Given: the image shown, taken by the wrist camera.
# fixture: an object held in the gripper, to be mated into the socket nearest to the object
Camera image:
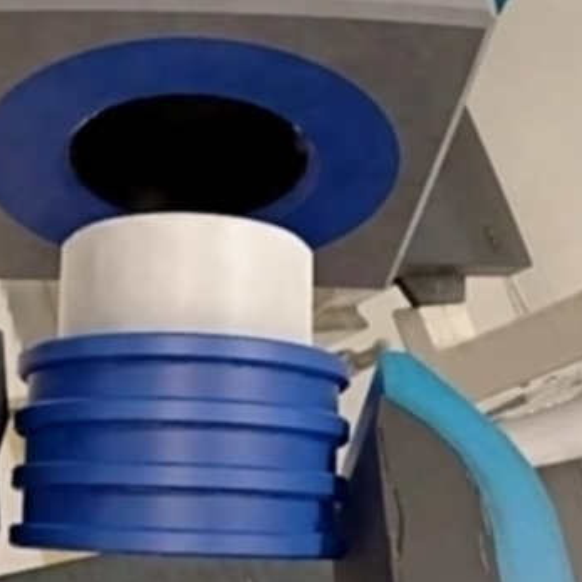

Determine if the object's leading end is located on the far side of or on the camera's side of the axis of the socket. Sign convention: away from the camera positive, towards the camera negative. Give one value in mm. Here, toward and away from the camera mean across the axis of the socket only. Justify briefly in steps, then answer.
Leading end at x=187, y=247, socket at x=187, y=172
Gap along the axis ≈ 13.6 mm
Pushed straight in, it lands at x=187, y=159
Its miss has a component of 12.2 px towards the camera
Scale that way ≈ 4.01 px/mm
Offset = 12.2 / 4.01 = 3.0 mm
Answer: -3.0
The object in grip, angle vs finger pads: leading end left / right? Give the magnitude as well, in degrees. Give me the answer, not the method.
1° left
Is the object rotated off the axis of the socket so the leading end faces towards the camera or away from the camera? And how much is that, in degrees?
14° towards
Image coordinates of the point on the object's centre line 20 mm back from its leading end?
x=182, y=402
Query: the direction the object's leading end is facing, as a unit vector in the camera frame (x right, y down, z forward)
[0.04, -0.99, 0.12]
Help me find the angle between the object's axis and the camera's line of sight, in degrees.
75
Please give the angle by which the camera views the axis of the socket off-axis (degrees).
57
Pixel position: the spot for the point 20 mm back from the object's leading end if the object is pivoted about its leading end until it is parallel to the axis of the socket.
x=185, y=392
